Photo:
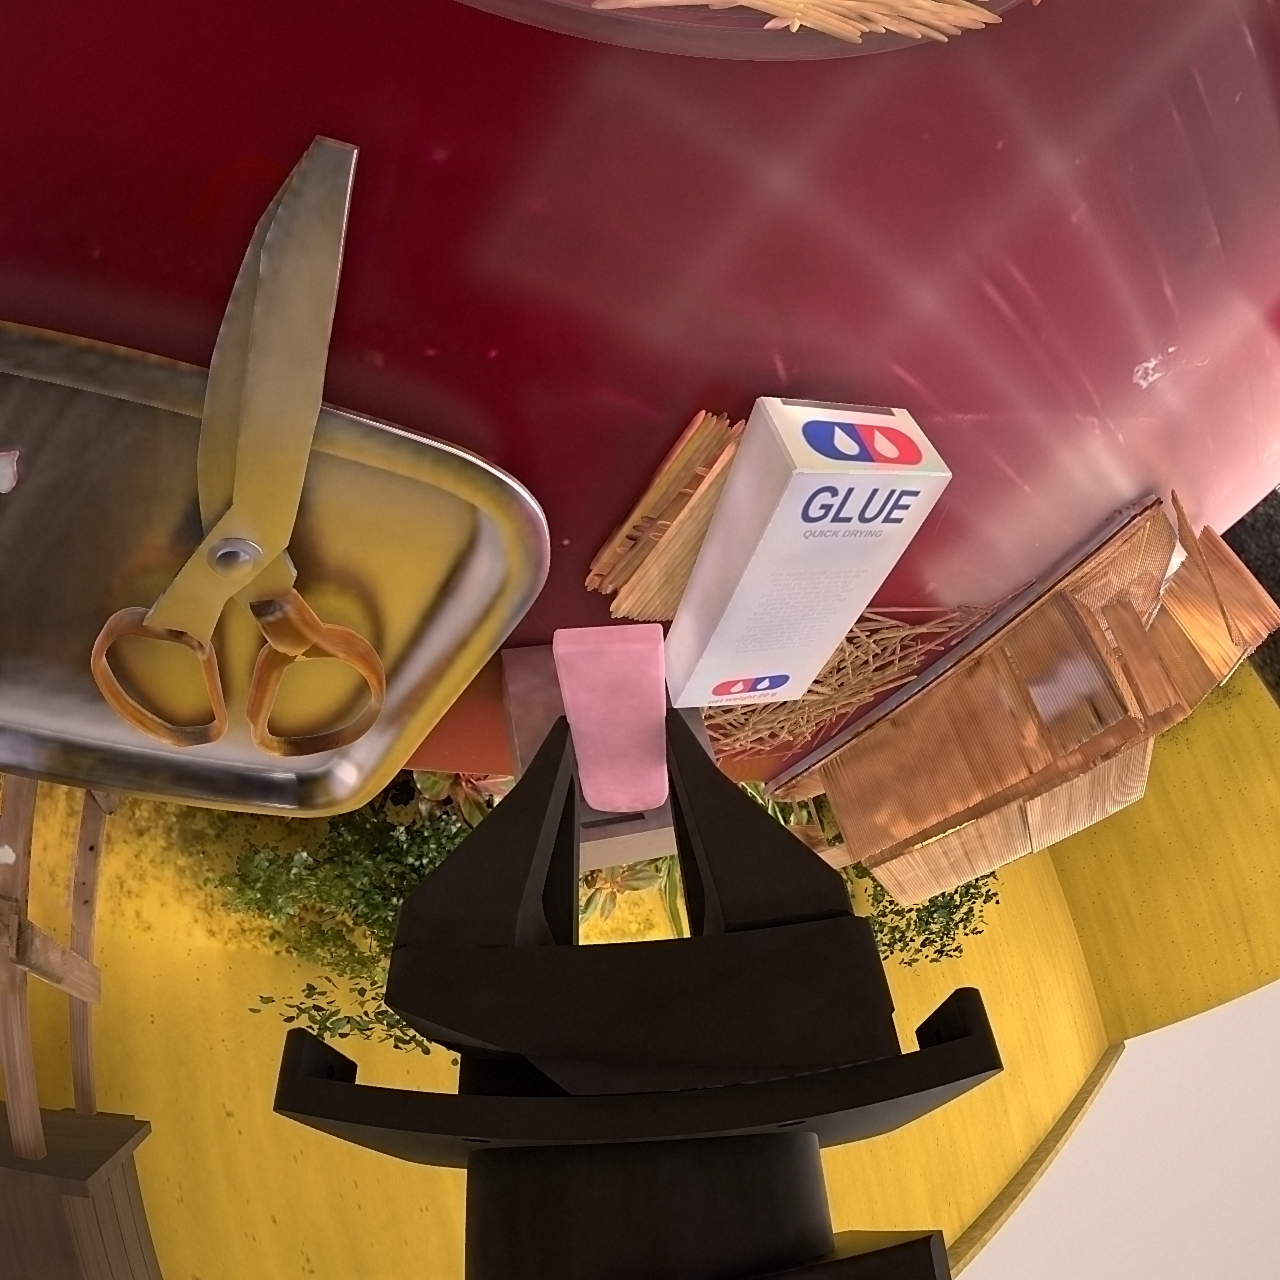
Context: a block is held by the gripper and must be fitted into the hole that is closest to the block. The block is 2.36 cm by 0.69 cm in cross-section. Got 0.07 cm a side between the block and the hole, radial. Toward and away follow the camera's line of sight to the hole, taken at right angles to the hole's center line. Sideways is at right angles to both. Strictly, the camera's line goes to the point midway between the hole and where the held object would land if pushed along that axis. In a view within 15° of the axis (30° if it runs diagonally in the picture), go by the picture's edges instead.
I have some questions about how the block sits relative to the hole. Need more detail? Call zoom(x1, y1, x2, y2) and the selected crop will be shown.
zoom(480, 590, 790, 900)
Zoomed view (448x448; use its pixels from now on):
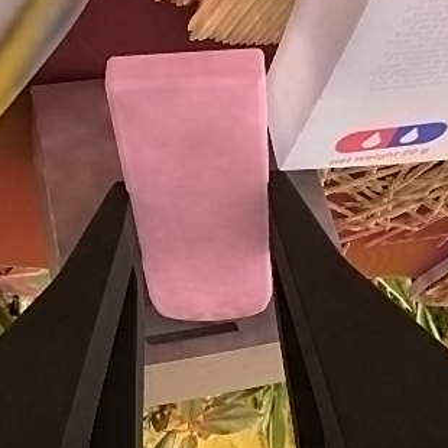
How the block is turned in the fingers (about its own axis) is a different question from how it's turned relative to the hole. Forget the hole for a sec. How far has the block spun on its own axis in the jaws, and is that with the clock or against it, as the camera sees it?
2 degrees with the clock
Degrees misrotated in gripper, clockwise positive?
+2°
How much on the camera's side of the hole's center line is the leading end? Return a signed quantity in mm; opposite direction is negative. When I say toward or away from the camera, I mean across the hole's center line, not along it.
-1.3
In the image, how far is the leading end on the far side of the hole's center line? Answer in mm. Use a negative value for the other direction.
+1.3
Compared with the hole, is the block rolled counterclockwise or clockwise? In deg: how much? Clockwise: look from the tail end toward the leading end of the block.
Clockwise, 13°
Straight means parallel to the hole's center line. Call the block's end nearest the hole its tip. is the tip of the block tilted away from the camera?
no
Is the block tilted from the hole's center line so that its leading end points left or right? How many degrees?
Right, 17°
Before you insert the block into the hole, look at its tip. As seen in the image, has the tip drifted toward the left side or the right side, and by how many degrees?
The right side, 17 degrees
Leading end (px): (213, 308)
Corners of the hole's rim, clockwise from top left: (137, 308), (254, 289), (264, 325), (145, 346)
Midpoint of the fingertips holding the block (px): (201, 201)
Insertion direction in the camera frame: [-0.17, 0.55, 0.81]
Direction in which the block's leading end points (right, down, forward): [0.05, 0.73, 0.68]
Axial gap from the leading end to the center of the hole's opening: 4.2 mm
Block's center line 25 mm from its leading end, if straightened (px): (235, 263)
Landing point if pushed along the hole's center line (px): (210, 315)
